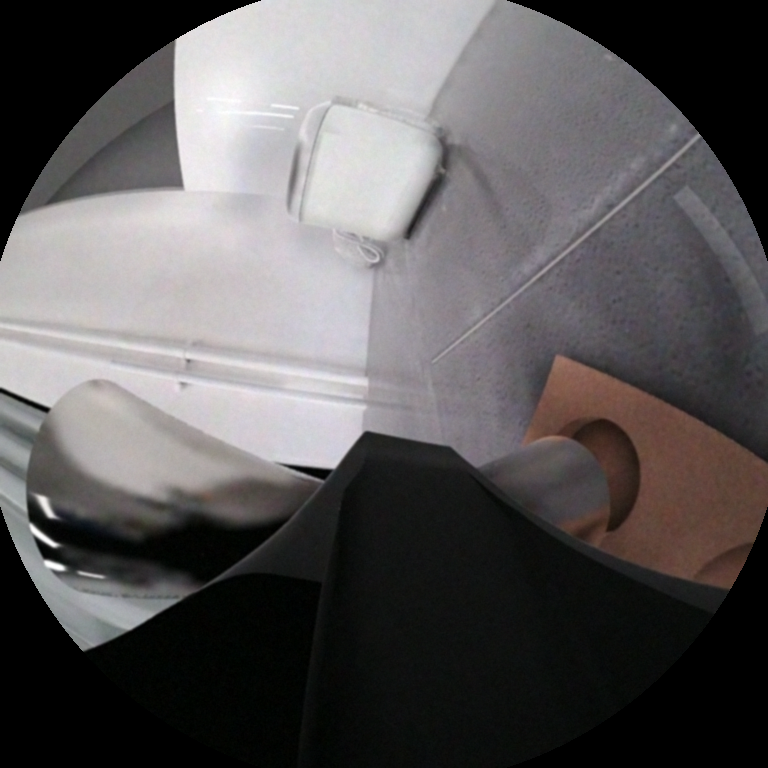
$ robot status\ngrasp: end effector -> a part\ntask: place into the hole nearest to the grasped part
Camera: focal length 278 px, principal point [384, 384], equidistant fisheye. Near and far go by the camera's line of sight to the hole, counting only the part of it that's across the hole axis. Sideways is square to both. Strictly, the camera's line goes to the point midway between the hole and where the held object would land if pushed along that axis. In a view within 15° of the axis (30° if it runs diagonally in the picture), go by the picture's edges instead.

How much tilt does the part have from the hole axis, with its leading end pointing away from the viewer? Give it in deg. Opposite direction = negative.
-1.4

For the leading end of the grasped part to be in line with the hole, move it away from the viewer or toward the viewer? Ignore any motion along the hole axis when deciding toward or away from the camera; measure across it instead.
away

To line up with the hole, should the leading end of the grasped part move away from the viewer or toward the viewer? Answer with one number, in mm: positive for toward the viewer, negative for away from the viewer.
-1.3

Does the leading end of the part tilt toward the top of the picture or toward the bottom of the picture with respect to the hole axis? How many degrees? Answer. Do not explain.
1.4 degrees up

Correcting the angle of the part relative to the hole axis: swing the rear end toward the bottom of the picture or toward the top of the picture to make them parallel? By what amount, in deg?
1.4 degrees up

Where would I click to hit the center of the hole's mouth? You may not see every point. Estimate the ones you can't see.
[585, 479]

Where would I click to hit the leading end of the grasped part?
[550, 505]

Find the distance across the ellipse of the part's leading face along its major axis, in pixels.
136

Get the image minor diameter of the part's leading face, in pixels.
105

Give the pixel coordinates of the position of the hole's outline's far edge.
[540, 488]

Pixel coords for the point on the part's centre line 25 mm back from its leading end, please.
[486, 518]

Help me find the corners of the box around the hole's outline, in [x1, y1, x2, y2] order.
[540, 416, 640, 540]

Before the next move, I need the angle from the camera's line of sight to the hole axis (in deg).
30.5

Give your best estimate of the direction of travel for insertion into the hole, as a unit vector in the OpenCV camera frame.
[0.95, 0.15, 0.29]

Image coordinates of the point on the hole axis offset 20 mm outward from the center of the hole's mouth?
[554, 483]

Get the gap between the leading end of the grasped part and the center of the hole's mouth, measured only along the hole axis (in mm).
24.8

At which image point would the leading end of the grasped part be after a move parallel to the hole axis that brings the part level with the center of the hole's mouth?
[589, 496]

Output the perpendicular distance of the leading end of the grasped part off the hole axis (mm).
6.6
